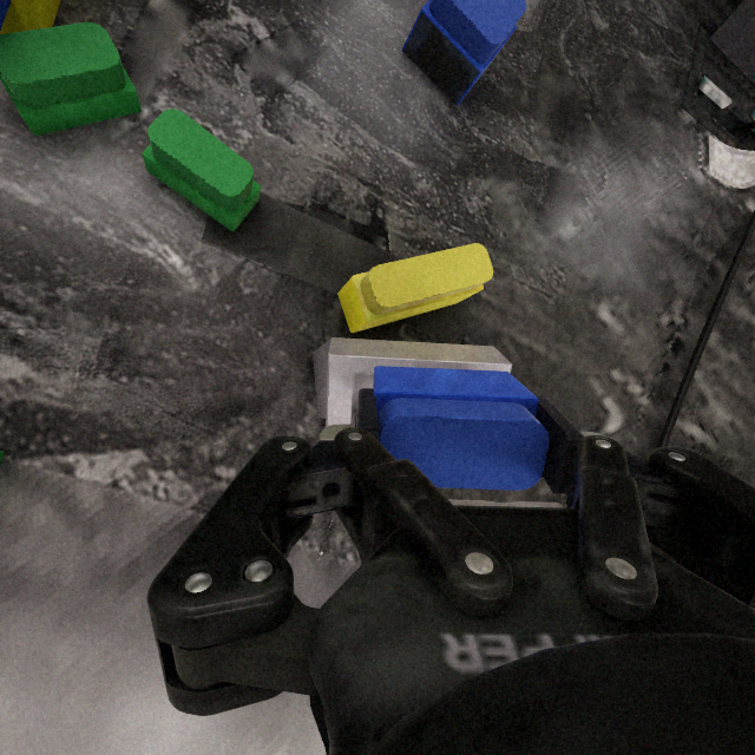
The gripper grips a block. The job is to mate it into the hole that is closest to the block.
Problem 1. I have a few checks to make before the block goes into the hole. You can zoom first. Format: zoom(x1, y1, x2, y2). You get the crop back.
zoom(270, 210, 610, 550)
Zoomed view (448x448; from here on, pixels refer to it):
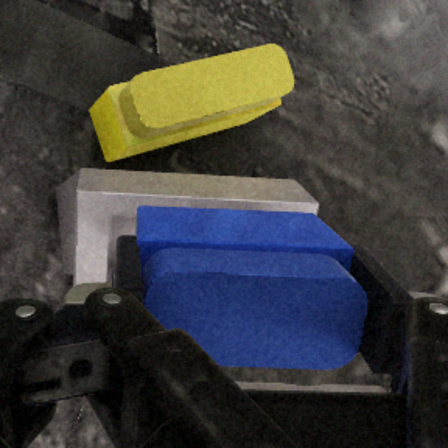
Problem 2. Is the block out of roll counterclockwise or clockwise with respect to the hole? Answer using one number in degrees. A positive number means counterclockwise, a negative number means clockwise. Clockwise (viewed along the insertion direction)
1
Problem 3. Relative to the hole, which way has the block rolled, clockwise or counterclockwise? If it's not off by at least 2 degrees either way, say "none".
none
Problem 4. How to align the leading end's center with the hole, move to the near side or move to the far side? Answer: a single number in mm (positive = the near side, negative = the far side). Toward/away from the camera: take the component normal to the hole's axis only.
-7.4
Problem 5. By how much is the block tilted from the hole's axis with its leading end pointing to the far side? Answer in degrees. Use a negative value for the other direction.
5
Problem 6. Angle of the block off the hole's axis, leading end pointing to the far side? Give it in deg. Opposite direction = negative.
5
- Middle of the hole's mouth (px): (189, 256)
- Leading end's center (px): (222, 250)
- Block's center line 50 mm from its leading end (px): (250, 312)
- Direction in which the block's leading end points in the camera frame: [-0.01, -0.28, 0.96]
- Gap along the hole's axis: 20.1 mm
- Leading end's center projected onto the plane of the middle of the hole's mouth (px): (213, 230)
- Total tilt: 5 degrees
